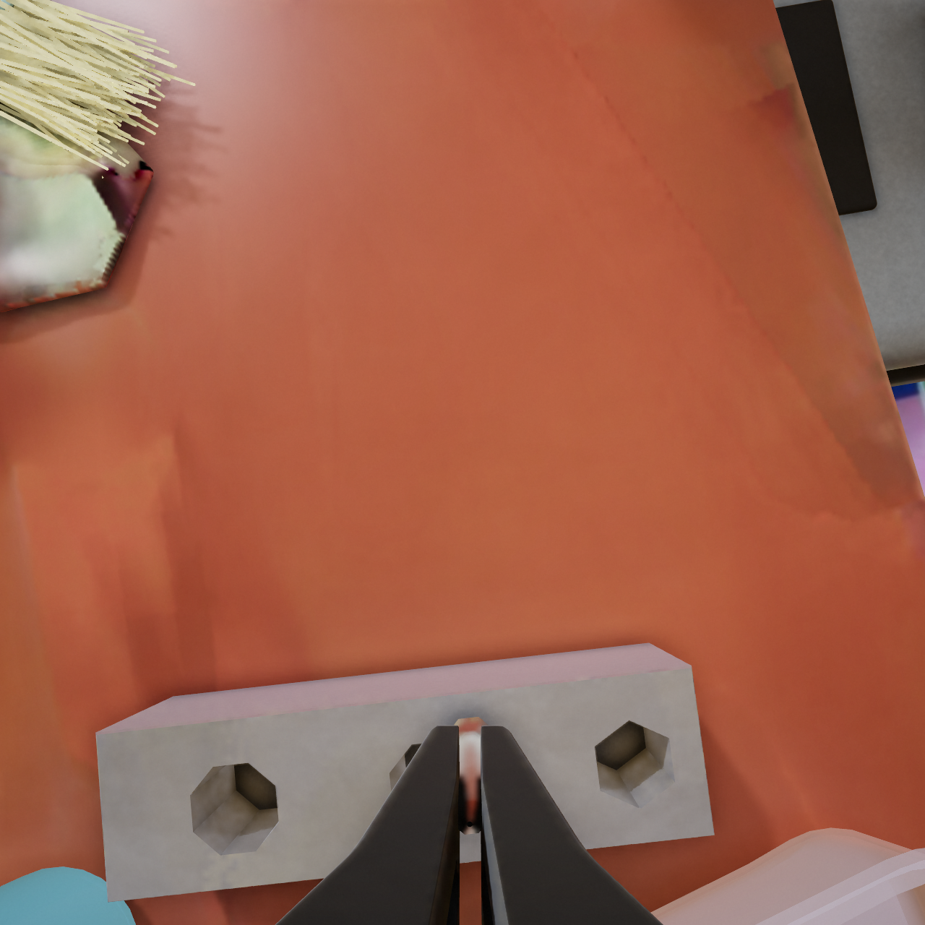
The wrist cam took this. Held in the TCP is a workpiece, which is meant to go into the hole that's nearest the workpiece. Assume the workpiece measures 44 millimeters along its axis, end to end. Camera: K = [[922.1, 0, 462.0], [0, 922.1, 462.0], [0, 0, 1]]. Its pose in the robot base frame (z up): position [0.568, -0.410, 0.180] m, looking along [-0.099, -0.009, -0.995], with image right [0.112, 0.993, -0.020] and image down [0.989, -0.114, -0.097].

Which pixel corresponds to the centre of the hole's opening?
[434, 786]
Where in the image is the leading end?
[471, 741]
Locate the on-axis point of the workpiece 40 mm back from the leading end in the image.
[469, 813]
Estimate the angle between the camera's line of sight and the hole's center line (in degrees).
14 deg
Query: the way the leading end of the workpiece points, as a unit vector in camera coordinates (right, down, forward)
[0.01, 0.10, 0.99]
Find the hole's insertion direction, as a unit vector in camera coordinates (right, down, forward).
[0.02, 0.10, 1.00]
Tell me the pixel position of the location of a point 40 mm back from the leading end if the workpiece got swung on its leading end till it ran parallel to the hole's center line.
[467, 816]
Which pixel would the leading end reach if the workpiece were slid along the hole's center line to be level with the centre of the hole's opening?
[471, 738]
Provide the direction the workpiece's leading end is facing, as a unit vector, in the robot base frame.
[0.01, -0.01, -1.00]
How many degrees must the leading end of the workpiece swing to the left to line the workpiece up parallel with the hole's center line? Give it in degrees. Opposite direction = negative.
0
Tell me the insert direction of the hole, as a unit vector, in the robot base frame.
[0.00, 0.00, -1.00]
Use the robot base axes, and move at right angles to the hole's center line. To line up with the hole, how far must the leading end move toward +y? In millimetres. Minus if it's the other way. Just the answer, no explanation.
-6.5
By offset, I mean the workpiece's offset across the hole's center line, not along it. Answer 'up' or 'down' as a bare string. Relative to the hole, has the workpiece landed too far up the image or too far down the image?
up
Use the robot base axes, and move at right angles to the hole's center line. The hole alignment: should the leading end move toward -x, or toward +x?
+x
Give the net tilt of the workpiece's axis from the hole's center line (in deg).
1 deg
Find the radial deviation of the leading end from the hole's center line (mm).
9.2 mm
